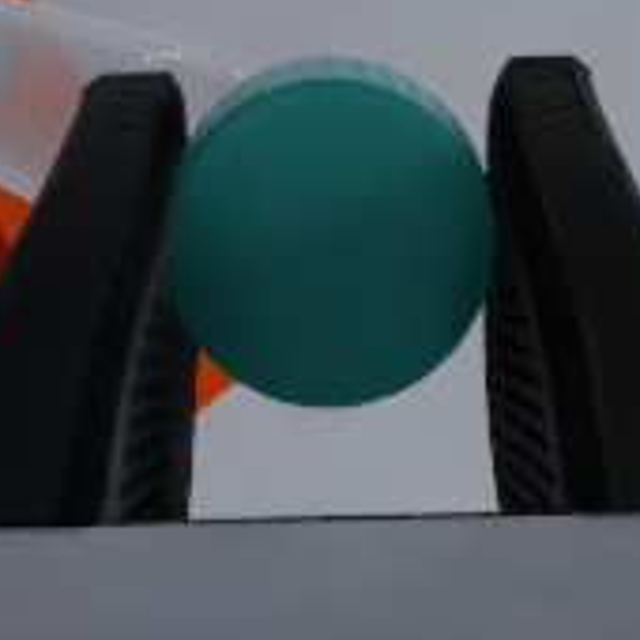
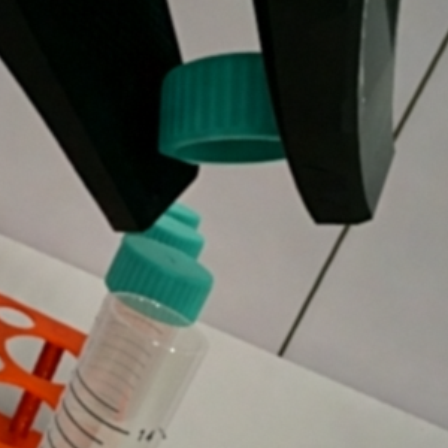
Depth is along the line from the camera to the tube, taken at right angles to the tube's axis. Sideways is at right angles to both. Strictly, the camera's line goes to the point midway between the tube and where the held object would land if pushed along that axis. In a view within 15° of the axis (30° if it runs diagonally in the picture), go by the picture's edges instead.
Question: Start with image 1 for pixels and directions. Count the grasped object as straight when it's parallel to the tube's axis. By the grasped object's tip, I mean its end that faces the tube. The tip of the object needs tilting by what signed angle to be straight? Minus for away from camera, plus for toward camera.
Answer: +25°

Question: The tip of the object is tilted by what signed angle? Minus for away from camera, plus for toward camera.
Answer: -25°

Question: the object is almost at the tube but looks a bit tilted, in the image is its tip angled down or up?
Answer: its tip is angled up.
